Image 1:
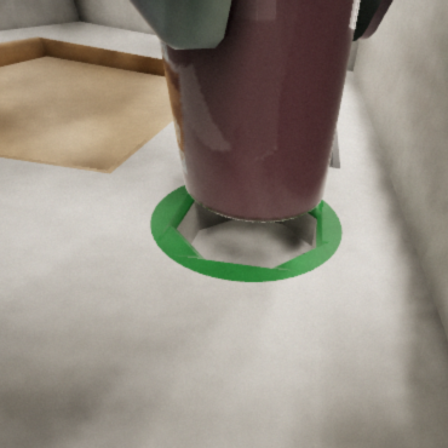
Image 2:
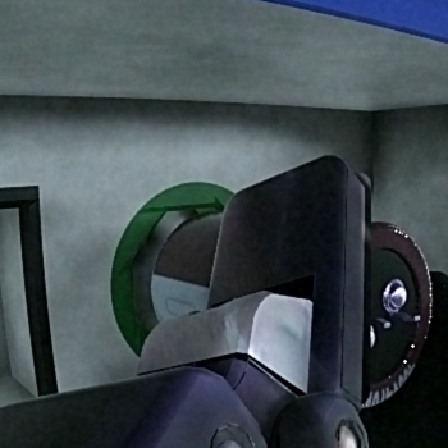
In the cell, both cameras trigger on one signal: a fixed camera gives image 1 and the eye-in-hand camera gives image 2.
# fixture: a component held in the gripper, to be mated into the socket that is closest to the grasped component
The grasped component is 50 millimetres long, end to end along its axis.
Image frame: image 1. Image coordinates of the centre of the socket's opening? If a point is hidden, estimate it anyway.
[252, 217]
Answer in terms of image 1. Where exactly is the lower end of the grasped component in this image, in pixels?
[257, 187]
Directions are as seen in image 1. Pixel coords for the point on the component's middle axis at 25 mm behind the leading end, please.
[258, 46]
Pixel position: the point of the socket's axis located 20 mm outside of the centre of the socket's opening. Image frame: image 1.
[252, 126]
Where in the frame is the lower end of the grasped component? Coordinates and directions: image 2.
[210, 281]
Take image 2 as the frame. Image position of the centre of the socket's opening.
[198, 280]
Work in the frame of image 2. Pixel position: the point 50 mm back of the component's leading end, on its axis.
[400, 321]
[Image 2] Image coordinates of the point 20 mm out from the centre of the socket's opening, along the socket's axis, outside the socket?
[255, 292]
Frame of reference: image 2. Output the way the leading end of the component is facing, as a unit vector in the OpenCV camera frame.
[-0.72, -0.02, 0.70]
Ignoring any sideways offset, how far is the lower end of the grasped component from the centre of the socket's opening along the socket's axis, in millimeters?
7 mm
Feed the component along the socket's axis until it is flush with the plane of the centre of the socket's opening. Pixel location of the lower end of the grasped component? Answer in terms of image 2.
[192, 278]
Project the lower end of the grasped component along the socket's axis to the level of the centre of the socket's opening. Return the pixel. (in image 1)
[256, 214]
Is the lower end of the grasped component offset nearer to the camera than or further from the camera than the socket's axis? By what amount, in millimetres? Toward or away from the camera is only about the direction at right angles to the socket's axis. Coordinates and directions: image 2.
nearer, 2 mm
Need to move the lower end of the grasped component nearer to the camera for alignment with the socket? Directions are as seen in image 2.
no
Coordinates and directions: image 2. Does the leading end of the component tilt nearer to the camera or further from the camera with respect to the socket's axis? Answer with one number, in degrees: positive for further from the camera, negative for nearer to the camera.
0.0
